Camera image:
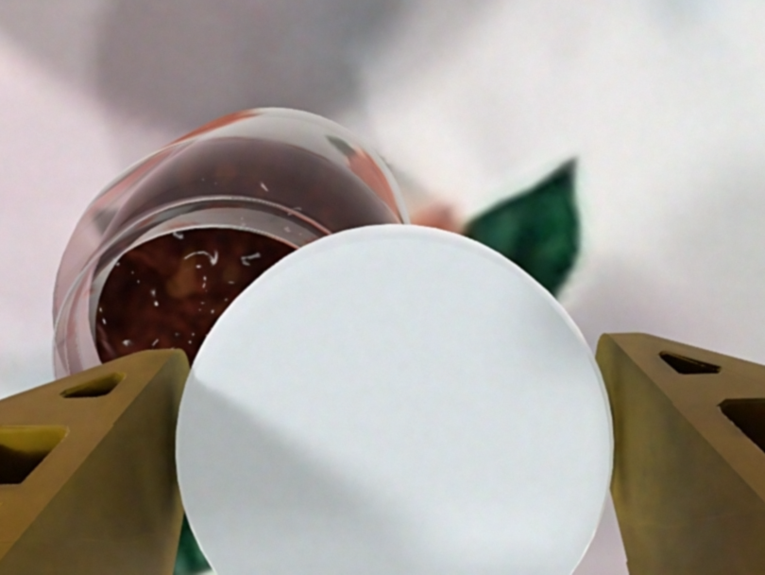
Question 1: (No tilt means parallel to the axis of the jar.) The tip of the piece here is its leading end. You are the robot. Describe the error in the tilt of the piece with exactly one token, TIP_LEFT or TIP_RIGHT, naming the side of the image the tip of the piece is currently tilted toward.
TIP_RIGHT
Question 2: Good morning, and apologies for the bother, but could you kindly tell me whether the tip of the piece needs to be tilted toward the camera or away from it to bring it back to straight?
Toward
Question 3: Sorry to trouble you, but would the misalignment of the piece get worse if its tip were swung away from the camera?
Yes
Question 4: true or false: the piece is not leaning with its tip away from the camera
false
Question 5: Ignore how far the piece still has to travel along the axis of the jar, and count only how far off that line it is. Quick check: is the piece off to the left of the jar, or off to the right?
It's off to the right.
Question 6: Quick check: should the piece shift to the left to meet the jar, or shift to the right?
It should shift to the left.
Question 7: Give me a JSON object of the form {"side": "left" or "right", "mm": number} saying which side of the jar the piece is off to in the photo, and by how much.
{"side": "right", "mm": 26.5}
